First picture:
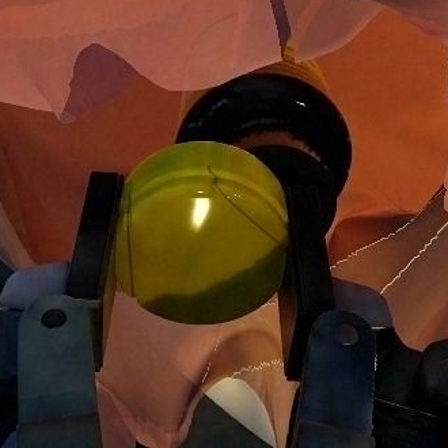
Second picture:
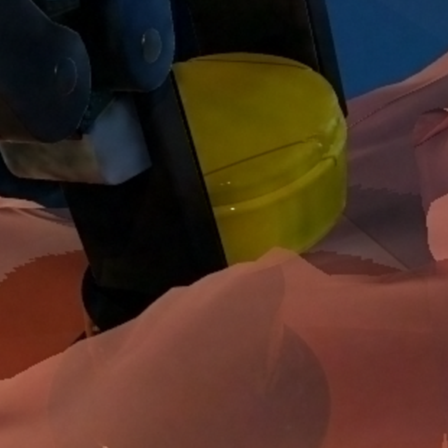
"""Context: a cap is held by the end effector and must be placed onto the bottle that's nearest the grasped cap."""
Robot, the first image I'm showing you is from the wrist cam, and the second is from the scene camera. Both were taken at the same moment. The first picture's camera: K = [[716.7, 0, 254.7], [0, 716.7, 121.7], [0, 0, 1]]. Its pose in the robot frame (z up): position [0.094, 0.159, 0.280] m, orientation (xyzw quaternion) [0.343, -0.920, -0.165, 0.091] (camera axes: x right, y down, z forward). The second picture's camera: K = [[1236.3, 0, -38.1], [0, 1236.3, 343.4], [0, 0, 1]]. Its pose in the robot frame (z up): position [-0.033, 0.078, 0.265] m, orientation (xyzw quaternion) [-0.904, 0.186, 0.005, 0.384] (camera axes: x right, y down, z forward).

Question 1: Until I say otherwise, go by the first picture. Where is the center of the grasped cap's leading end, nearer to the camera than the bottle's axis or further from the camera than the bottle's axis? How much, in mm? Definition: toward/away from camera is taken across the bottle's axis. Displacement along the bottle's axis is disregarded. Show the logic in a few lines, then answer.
The first picture: leading end at (203, 213), bottle at (270, 205)
The second picture: leading end at (222, 201), bottle at (181, 283)
Let g be the gap along the axis, d the offset away from the first picture's camera, and s the offset to the right in the first picture
s ≈ -16.3 mm
In the first picture it looks -0.6 mm out along the axis: 0.48 g + 0.87 d + 0.09 s = -0.6
In the second picture it looks 13.5 mm out along the axis: 0.73 g + 0.24 d - 0.64 s = 13.5
Solving: g = 4.7 mm, d = -1.6 mm
=> 1.6 mm nearer

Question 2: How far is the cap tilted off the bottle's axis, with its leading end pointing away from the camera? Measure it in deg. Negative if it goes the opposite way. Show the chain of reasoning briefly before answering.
If it were straight, the cap would be seen about 29° from end-on
It's seen about 36° from end-on
Its tail end leans 36 - 29 = 7° further from the camera, so its leading end points nearer to the camera
=> -7

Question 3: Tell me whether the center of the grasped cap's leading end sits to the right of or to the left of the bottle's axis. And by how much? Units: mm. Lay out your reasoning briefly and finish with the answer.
Leading end at (203, 213), bottle at (270, 205)
Gap along the axis ≈ 4.7 mm
Pushed straight on, it lands at (203, 204)
Its miss has a component of 67.1 px to the left
Scale that way ≈ 4.13 px/mm
Offset = 67.1 / 4.13 = 16.2 mm
=> 16.2 mm left
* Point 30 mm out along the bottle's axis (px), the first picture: (281, 275)
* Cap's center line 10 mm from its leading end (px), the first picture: (201, 240)
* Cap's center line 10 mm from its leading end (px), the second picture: (215, 151)
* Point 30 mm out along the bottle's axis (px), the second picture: (176, 133)
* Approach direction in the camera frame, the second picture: [0.15, 0.69, 0.70]
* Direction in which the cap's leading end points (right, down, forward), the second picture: [0.25, 0.73, 0.63]
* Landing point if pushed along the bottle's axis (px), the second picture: (222, 222)
